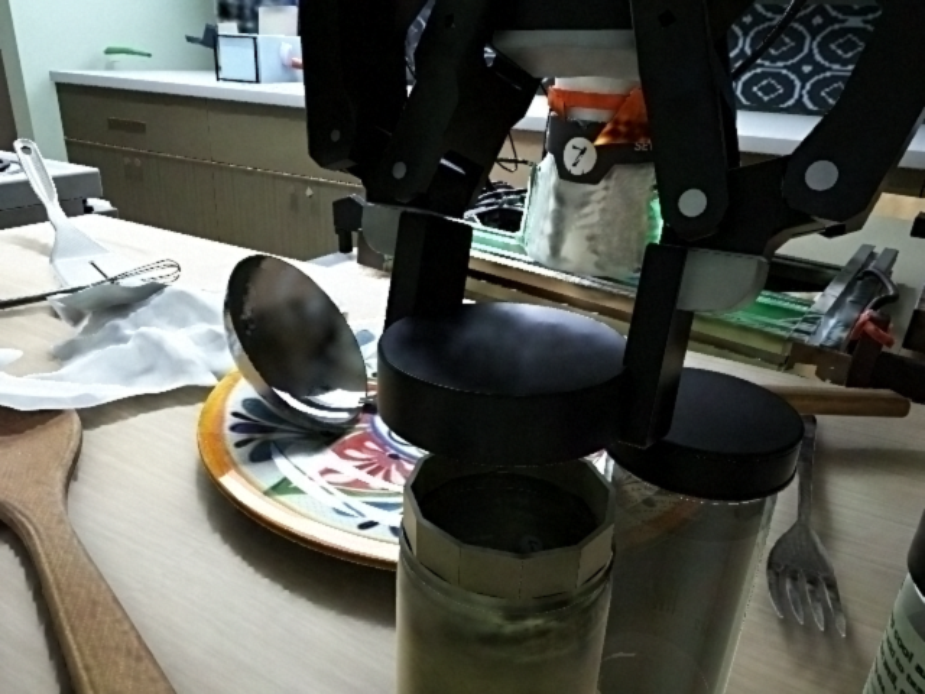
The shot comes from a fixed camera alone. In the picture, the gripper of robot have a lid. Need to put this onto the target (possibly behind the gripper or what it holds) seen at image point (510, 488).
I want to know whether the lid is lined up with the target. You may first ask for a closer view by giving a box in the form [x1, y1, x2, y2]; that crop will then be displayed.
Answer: [260, 120, 710, 570]
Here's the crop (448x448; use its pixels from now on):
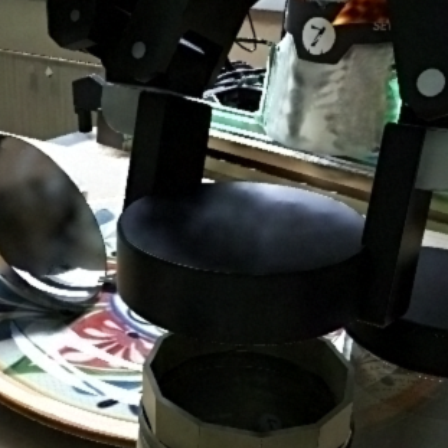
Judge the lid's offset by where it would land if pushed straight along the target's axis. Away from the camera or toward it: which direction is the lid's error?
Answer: Away from the camera.
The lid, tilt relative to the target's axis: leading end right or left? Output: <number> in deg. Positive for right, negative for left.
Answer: 1
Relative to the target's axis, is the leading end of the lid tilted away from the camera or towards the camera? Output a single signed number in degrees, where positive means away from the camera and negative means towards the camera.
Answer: -1
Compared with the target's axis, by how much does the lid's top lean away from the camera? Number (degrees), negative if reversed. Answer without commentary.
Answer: 1
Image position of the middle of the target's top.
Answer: (249, 366)
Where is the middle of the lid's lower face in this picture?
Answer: (241, 280)
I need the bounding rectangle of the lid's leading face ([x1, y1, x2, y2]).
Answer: [116, 233, 368, 346]
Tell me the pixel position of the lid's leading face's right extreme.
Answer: (368, 288)
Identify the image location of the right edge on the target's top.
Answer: (356, 376)
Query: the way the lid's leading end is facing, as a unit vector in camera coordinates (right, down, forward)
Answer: [-0.02, 0.93, 0.37]
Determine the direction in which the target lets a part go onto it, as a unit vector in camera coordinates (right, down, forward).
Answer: [-0.04, 0.92, 0.39]
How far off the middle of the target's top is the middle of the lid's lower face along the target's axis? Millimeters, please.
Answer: 19 mm
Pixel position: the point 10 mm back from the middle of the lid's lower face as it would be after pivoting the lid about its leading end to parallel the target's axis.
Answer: (245, 235)
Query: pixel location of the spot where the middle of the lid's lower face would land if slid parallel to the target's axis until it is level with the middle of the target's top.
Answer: (235, 360)
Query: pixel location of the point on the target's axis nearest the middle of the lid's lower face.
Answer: (256, 286)
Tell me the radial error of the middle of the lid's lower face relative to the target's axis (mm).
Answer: 4
